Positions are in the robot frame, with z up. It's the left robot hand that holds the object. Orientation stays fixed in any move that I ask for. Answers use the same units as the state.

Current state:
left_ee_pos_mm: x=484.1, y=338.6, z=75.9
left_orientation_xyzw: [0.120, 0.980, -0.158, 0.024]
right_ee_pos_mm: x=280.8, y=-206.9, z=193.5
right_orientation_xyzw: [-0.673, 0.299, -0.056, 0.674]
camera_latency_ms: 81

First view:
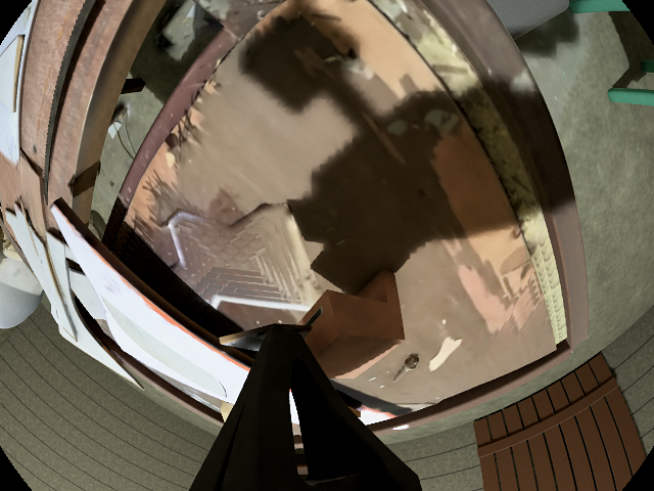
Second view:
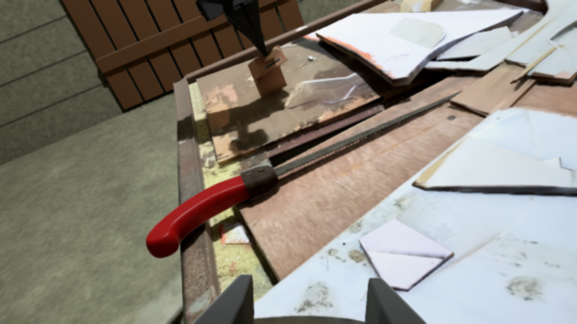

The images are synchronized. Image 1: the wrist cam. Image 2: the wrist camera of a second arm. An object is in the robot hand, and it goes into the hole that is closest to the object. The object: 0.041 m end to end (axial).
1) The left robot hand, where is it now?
x=484.1, y=338.6, z=75.9
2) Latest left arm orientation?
[0.120, 0.980, -0.158, 0.024]
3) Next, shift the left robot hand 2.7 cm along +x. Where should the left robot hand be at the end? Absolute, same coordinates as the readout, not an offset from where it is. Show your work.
Now at x=484.1, y=338.6, z=75.9
Move by x=27.0, y=0.0, z=0.0
x: 484.1 + 27.0 = 511.1
y: 338.6 + 0.0 = 338.6
z: 75.9 + 0.0 = 75.9
Answer: x=511.1, y=338.6, z=75.9
